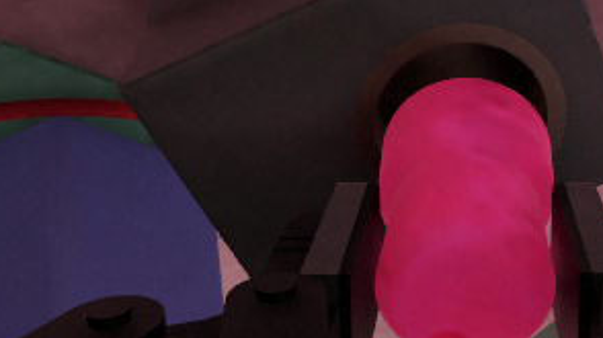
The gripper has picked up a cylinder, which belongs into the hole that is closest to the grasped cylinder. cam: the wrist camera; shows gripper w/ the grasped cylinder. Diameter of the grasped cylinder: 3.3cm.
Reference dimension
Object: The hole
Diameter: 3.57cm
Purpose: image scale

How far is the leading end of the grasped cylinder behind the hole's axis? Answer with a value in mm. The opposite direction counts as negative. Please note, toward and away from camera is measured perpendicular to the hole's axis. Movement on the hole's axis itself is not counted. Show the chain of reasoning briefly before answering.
Leading end at (466, 148), hole at (461, 121)
Gap along the axis ≈ 7.8 mm
Pushed straight in, it lands at (462, 129)
Its miss has a component of 7.7 px away from the viewer
Scale that way ≈ 4.24 px/mm
Offset = 7.7 / 4.24 = 1.8 mm
Final answer: 1.8

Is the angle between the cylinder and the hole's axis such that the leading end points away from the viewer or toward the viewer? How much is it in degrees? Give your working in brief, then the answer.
Leading end at (466, 148)
30 mm back along its center line: (465, 236)
If it were straight, that would be at (486, 236)
The difference has a component of 3.8 px toward the viewer
At about 4.84 px/mm, that's 3.8 / 4.84 = 0.8 mm
Its back end leans asin(0.8 / 30) = 2° that way, so its leading end points away from the viewer
Final answer: 2 deg away

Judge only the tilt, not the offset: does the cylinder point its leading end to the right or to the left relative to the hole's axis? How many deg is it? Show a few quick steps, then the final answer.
Leading end at (466, 148)
30 mm back along its center line: (465, 236)
If it were straight, that would be at (486, 236)
The difference has a component of 20.0 px to the left
At about 5.9 px/mm, that's 20.0 / 5.9 = 3.4 mm
Its back end leans asin(3.4 / 30) = 7° that way, so its leading end points to the right
Final answer: 7 deg right

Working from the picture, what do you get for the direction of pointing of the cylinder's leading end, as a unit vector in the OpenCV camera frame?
[-0.03, -0.42, 0.91]

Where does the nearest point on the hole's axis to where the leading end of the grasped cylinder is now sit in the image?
(466, 140)
